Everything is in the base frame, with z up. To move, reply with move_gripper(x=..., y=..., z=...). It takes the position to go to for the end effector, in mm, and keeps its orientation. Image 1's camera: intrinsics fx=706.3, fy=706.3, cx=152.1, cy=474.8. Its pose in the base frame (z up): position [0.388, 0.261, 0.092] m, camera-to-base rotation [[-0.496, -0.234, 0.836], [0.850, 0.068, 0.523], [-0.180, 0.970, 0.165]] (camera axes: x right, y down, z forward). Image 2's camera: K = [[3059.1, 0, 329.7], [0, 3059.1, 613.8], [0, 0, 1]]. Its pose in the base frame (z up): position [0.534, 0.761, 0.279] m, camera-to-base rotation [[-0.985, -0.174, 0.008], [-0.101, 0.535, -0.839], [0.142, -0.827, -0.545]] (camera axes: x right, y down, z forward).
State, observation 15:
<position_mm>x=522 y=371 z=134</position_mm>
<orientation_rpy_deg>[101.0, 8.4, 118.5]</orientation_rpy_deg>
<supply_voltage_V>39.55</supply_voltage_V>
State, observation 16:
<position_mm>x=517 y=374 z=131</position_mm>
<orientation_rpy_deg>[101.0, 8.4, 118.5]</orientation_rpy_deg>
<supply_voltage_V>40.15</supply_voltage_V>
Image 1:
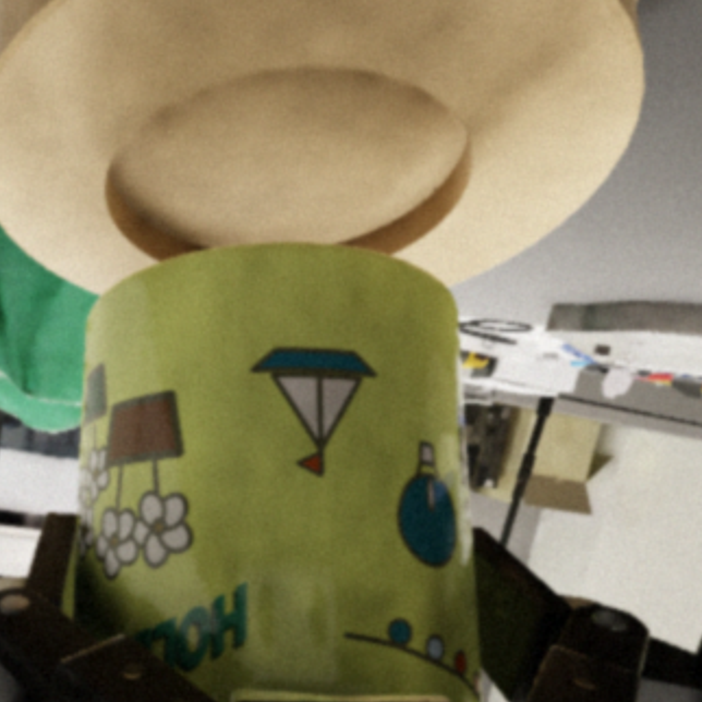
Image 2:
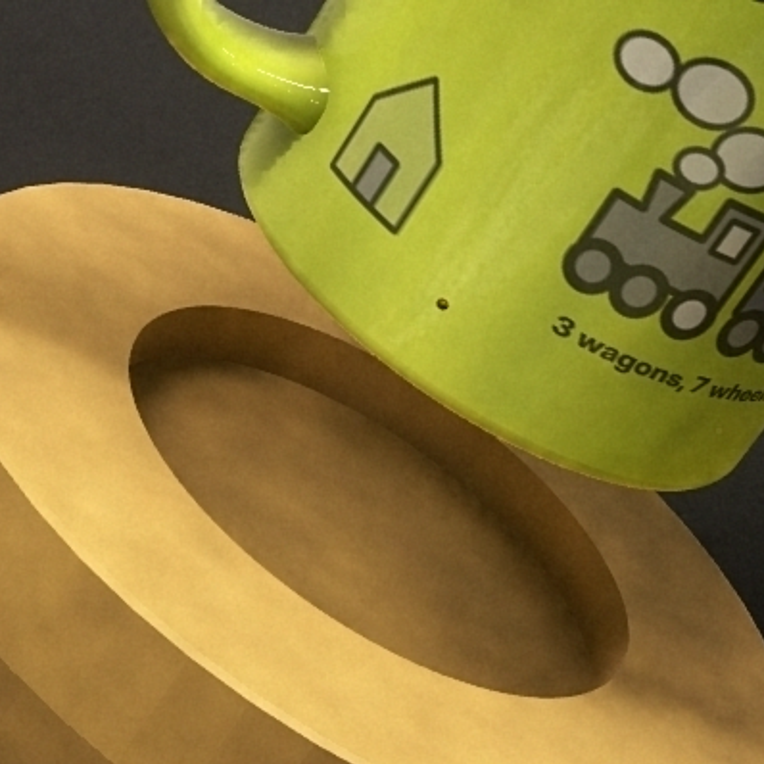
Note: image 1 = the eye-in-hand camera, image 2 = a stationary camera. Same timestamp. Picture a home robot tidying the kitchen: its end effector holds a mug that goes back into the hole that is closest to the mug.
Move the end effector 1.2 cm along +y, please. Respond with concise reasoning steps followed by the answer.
Now at x=517 y=374 z=131
Move by x=0 y=12 z=0
x: 517 + 0 = 517
y: 374 + 12 = 386
z: 131 + 0 = 131
Answer: move_gripper(x=517, y=386, z=131)
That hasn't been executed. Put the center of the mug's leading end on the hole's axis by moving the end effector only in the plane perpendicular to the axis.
move_gripper(x=514, y=377, z=130)
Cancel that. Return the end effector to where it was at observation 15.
move_gripper(x=522, y=371, z=134)
